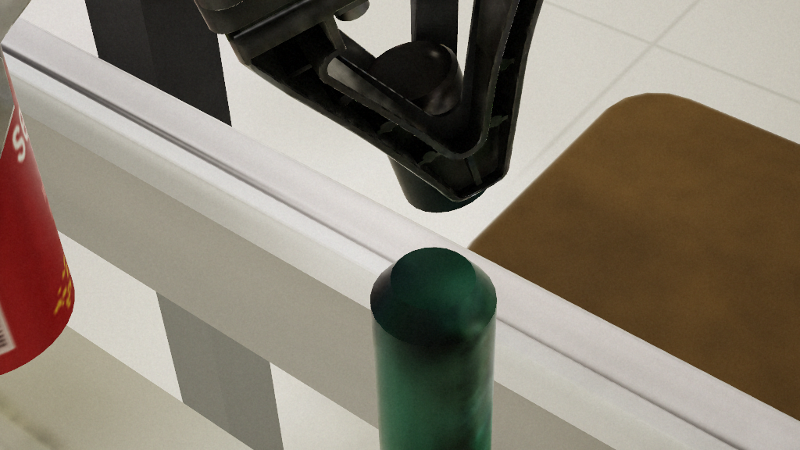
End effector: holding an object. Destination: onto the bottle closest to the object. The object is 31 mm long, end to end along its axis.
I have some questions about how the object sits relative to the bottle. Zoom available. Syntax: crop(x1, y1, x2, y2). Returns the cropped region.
crop(300, 50, 640, 390)
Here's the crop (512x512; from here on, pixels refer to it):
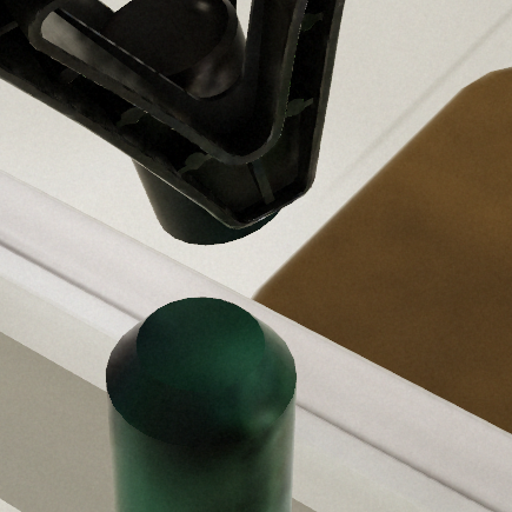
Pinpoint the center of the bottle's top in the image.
[200, 343]
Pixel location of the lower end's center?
[223, 192]
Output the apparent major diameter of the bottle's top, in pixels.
137 px
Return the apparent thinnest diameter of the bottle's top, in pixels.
100 px
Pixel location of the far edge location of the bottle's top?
[200, 293]
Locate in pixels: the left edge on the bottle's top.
[130, 343]
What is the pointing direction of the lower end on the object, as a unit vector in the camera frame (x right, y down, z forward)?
[0.29, 0.66, 0.69]
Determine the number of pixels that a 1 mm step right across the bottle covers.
6.8
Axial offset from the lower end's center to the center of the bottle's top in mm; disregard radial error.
16 mm
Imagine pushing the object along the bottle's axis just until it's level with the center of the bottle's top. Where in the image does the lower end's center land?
[223, 269]
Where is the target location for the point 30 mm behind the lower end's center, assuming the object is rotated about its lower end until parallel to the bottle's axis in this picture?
[223, 29]
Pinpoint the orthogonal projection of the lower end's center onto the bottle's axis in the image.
[199, 266]
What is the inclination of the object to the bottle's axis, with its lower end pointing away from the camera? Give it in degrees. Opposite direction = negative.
+2
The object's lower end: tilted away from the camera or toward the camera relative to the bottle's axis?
Away
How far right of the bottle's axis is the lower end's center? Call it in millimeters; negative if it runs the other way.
+3
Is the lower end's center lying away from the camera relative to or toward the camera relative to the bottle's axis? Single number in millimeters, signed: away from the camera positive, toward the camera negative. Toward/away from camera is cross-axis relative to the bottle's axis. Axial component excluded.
+15
